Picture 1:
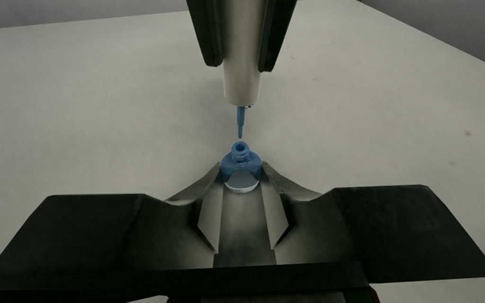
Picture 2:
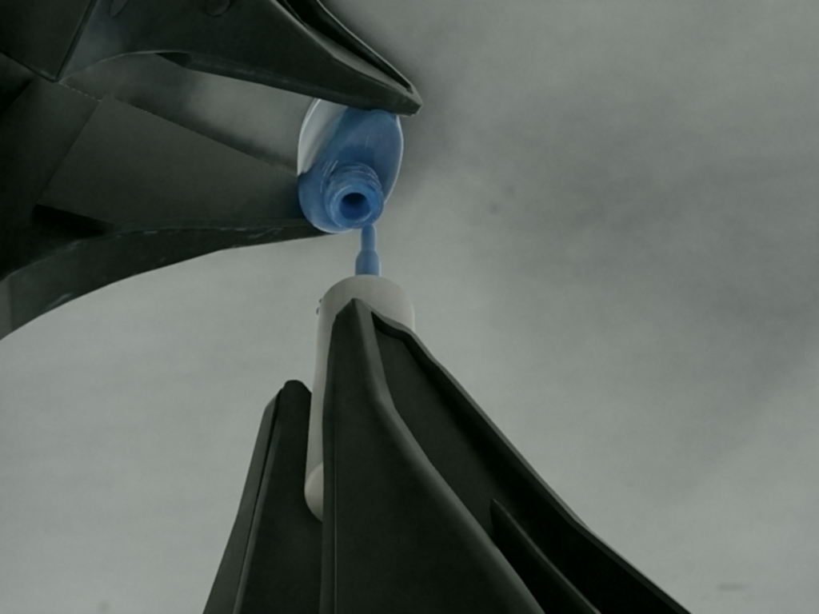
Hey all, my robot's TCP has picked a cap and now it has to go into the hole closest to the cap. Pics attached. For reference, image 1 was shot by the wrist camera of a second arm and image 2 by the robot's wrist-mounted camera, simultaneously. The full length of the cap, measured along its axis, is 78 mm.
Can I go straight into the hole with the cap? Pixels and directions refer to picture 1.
No. Tilt the cap's back end 2° left and 3° away from the camera, pivoting on its leading end. Shift the cap 0.003 m toward the camera. Then slide it straight in.
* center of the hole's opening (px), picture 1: (240, 147)
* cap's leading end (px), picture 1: (240, 138)
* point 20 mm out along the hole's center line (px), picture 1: (239, 126)
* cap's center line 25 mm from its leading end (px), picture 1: (241, 109)
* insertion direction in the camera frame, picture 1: [0.01, 0.58, 0.81]
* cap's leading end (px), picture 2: (368, 226)
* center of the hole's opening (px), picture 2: (354, 206)
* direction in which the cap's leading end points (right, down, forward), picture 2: [-0.03, -0.53, 0.85]
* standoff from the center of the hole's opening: 0.006 m
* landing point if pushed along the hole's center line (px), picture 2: (367, 214)
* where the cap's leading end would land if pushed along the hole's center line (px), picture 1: (240, 143)

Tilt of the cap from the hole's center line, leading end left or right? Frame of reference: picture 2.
right
